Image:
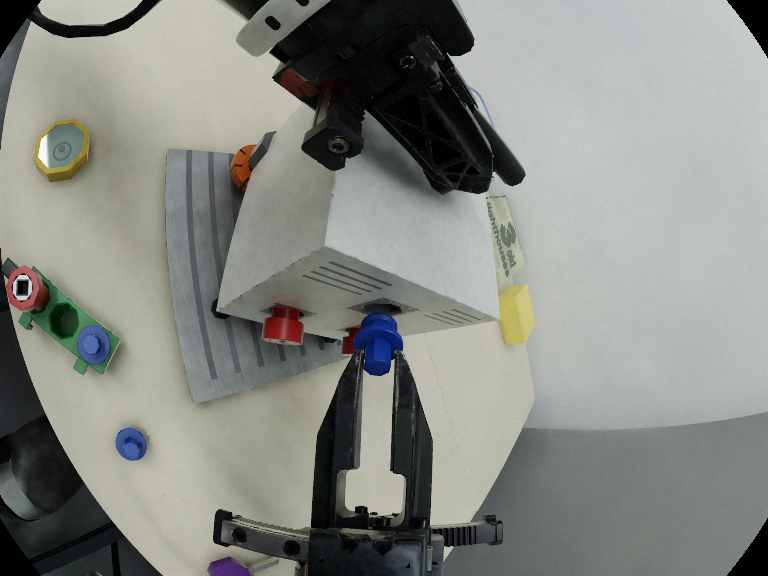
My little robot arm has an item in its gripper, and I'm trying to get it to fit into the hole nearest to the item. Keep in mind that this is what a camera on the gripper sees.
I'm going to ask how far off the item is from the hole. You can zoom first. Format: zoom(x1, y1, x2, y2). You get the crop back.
zoom(330, 280, 440, 390)
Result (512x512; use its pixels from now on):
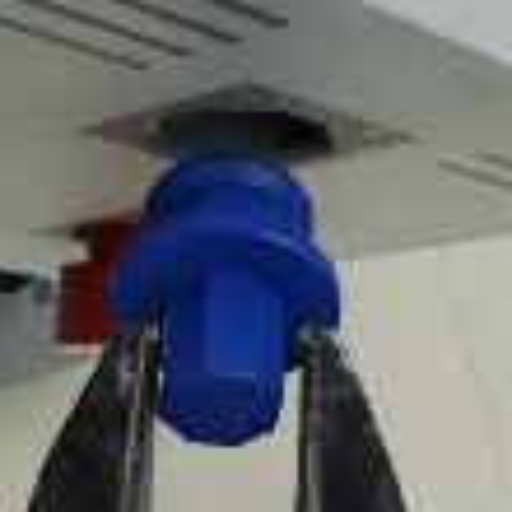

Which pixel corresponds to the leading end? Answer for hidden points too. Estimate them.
(228, 205)

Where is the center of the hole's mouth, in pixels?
(240, 134)

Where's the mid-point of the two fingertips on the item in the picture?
(220, 330)

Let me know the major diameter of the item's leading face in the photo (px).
162

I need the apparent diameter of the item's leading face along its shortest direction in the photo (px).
118

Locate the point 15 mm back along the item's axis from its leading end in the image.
(224, 309)

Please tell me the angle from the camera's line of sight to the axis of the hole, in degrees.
74

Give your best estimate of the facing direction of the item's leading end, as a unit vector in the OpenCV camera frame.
[0.02, -0.59, 0.81]

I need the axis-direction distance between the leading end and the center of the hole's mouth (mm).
8.3

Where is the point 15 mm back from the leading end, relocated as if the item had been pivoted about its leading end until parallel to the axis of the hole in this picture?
(223, 345)

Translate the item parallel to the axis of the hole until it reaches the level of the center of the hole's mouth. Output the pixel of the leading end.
(231, 129)

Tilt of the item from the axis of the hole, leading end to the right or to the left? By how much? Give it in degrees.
0°

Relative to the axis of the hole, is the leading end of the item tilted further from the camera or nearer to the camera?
Further

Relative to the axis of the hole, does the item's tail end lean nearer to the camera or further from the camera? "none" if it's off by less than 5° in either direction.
Nearer

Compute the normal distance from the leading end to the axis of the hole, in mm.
2.3
